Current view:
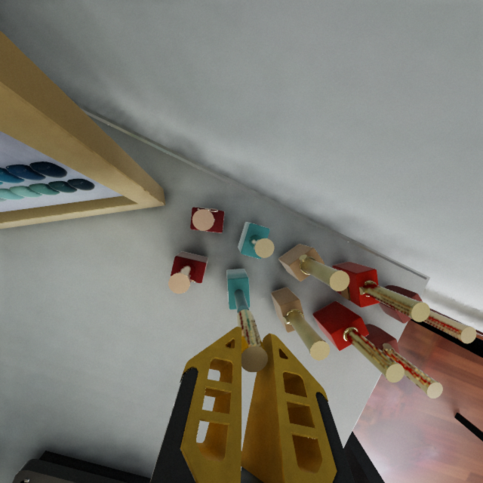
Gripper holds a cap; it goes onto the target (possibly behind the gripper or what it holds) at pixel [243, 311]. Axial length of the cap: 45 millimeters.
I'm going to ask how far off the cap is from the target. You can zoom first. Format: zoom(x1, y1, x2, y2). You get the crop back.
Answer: zoom(190, 280, 290, 380)
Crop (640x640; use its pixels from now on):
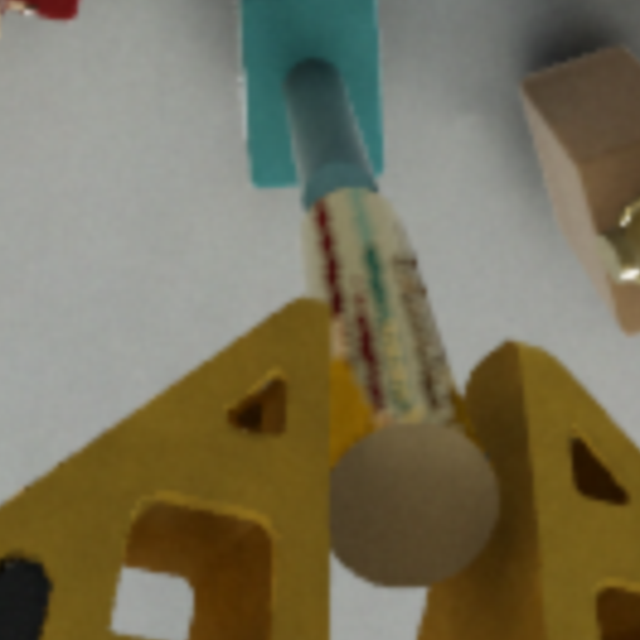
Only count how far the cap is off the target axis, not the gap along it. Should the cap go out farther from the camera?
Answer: No
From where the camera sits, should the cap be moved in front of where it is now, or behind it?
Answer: in front
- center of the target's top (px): (340, 198)
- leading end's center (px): (351, 239)
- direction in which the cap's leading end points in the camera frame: [-0.09, -0.12, 0.99]
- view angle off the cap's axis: 28°
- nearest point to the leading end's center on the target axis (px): (347, 225)
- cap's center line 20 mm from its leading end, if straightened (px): (374, 332)
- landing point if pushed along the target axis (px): (344, 211)
